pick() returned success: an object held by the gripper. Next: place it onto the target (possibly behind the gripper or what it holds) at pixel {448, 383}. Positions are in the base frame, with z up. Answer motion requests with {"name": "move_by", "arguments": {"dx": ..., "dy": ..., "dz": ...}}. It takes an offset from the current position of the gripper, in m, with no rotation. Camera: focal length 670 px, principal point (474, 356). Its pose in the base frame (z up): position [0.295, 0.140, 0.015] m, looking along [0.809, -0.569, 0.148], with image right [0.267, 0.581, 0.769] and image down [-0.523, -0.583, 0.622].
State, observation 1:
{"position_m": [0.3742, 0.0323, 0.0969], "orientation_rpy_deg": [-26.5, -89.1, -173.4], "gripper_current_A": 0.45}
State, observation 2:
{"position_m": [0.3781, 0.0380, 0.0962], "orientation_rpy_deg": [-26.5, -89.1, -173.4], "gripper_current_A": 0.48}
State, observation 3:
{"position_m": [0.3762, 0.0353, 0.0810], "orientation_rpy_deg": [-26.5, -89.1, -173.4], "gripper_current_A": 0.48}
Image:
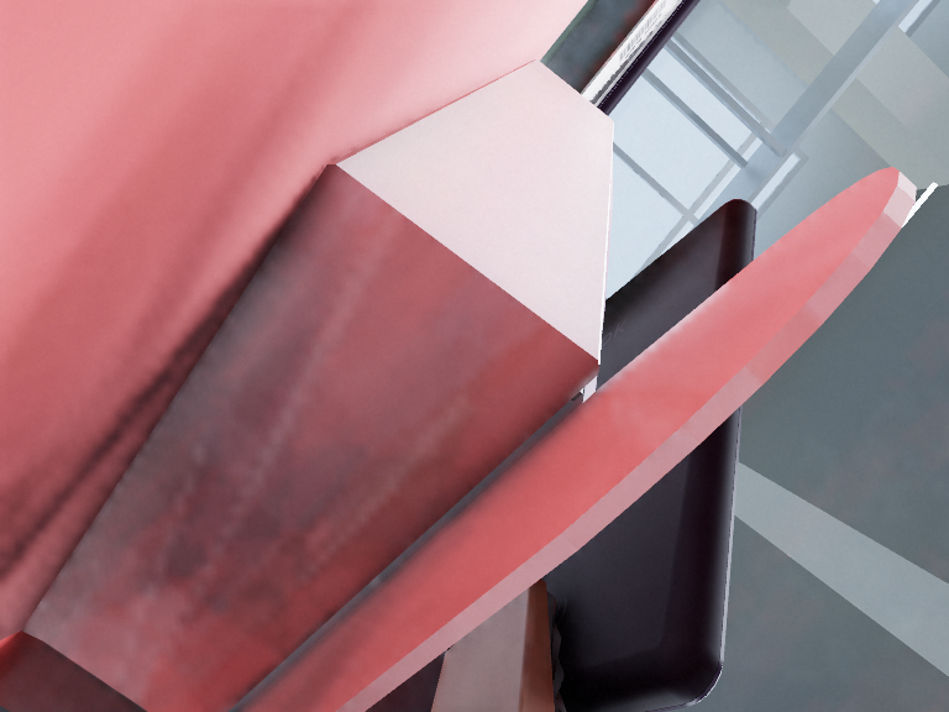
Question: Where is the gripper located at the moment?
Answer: [0.3762, 0.0353, 0.0810]
